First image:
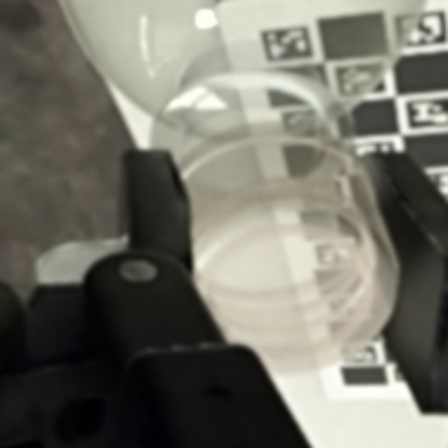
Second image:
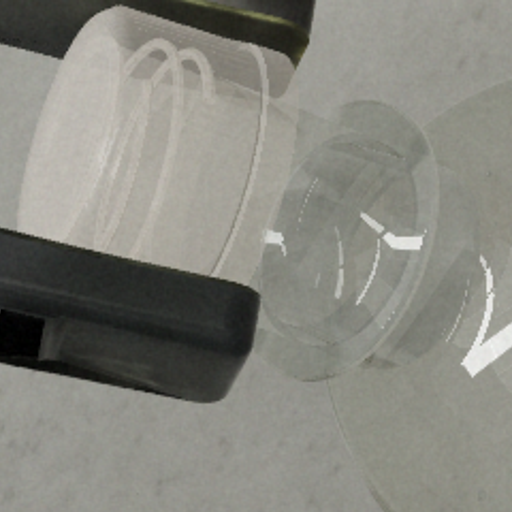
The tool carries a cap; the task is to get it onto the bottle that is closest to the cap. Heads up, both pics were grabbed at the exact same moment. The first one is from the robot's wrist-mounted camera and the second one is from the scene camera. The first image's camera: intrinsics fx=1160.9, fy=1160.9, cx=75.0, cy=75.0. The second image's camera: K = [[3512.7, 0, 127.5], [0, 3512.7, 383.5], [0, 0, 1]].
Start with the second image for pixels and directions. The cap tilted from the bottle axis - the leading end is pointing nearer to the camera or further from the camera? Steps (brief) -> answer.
Leading end at (236, 193)
10 mm back along its center line: (149, 166)
If it were straight, that would be at (162, 165)
The difference has a component of 15.3 px further from the camera
At about 5.22 px/mm, that's 15.3 / 5.22 = 2.9 mm
Its tail end leans asin(2.9 / 10) = 17° that way, so its leading end points nearer to the camera
Answer: nearer
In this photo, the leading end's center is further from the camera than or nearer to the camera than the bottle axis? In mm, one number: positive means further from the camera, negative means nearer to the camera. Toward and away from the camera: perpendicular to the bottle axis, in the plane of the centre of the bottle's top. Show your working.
The second image: leading end at (236, 193), bottle at (320, 234)
The first image: leading end at (265, 209), bottle at (251, 151)
Let g be the gap along the axis, d the offset away from the second image's camera, and s the offset downward in the second image
s ≈ -1.0 mm
In the second image it looks 9.8 mm out along the axis: 0.81 g + 0.59 d = 9.8
In the first image it looks 8.4 mm out along the axis: 0.79 g - 0.52 d - 0.33 s = 8.4
Solving: g = 11.1 mm, d = 1.4 mm
Answer: 1.4
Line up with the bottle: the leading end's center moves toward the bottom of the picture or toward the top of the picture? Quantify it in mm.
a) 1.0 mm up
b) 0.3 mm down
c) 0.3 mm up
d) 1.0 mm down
d
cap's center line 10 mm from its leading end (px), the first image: (275, 254)
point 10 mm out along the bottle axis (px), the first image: (254, 205)
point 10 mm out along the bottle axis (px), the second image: (248, 207)
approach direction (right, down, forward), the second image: [0.79, 0.26, 0.56]
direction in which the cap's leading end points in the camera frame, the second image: [0.92, 0.26, 0.28]
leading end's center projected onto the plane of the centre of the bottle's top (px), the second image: (316, 223)
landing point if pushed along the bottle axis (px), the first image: (261, 148)
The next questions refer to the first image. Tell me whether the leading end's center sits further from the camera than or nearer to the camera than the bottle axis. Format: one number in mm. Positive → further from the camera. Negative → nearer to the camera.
-0.6
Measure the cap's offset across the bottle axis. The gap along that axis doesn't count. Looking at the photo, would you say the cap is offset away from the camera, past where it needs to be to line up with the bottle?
No
